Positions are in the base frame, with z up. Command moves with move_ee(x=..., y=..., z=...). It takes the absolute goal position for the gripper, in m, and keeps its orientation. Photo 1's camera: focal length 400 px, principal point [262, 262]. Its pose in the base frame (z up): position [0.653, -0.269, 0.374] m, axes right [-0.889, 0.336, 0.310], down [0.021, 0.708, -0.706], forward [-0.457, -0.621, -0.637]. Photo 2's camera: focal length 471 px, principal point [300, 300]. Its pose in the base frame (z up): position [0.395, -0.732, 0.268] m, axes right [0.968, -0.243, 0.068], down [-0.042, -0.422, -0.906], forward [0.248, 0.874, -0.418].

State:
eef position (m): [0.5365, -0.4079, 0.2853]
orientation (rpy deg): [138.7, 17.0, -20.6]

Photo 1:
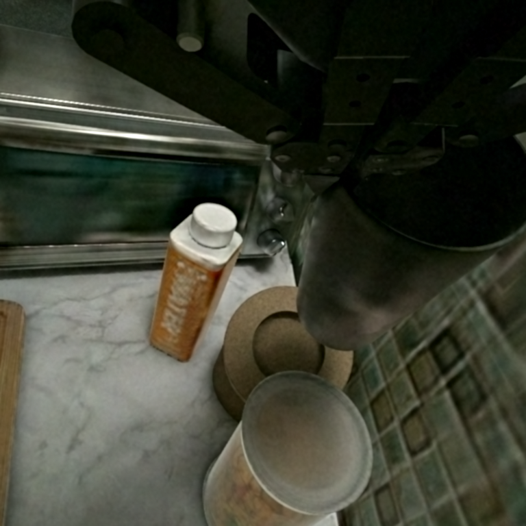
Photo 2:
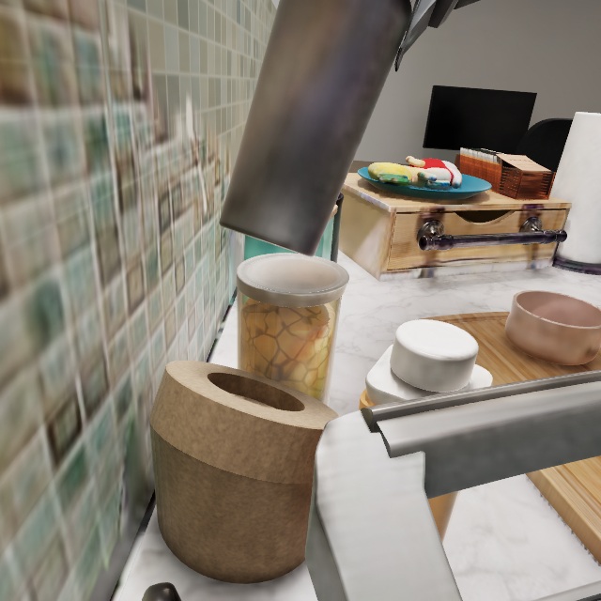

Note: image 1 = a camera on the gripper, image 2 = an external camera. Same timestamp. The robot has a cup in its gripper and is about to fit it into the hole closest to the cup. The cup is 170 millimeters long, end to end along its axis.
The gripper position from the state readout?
[0.5365, -0.4079, 0.2853]

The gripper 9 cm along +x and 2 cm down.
move_ee(x=0.6265, y=-0.4079, z=0.2653)

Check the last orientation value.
[138.7, 17.0, -20.6]
